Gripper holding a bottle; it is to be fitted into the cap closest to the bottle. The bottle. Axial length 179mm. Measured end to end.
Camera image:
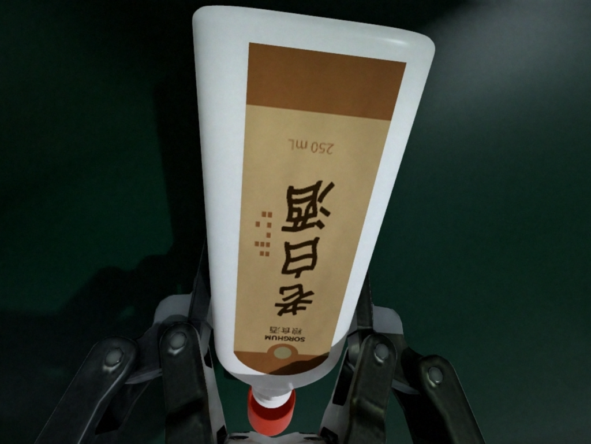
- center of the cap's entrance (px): [271, 394]
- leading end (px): [271, 387]
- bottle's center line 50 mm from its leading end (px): [277, 334]
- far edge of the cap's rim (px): [274, 373]
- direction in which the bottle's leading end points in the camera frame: [-0.11, 0.86, 0.50]
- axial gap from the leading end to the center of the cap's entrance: 3.2 mm
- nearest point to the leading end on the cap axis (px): [272, 391]
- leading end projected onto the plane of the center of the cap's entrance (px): [271, 390]
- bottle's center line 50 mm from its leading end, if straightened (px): [277, 332]
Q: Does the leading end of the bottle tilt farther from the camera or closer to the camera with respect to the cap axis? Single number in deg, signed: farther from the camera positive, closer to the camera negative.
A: 2
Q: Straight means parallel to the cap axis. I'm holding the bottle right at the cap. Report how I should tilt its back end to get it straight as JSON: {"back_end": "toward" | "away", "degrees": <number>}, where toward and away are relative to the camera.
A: {"back_end": "away", "degrees": 2}
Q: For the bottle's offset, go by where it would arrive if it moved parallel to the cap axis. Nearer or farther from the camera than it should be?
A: farther
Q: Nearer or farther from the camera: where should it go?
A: nearer
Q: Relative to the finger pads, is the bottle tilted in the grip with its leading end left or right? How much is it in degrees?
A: 0°
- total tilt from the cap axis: 2°
